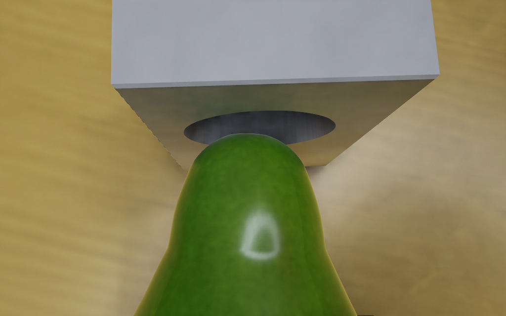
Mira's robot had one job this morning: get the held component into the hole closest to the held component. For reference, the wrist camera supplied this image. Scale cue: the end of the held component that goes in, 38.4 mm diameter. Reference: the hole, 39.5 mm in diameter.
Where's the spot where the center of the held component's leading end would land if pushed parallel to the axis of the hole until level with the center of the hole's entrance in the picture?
(247, 125)
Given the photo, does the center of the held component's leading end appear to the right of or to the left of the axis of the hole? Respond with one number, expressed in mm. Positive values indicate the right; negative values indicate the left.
-2.9
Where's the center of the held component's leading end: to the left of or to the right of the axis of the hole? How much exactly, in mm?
left, 2.9 mm
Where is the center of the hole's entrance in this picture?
(259, 132)
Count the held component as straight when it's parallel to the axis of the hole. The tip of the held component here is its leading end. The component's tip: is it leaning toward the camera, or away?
toward
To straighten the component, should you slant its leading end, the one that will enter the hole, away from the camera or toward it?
away
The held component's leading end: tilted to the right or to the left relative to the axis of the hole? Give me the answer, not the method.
right
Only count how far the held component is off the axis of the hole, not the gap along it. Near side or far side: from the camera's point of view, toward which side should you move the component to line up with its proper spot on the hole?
Far side
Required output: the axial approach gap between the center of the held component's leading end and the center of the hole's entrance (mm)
2.3 mm
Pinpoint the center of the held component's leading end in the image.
(248, 134)
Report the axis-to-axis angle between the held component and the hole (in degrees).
7°
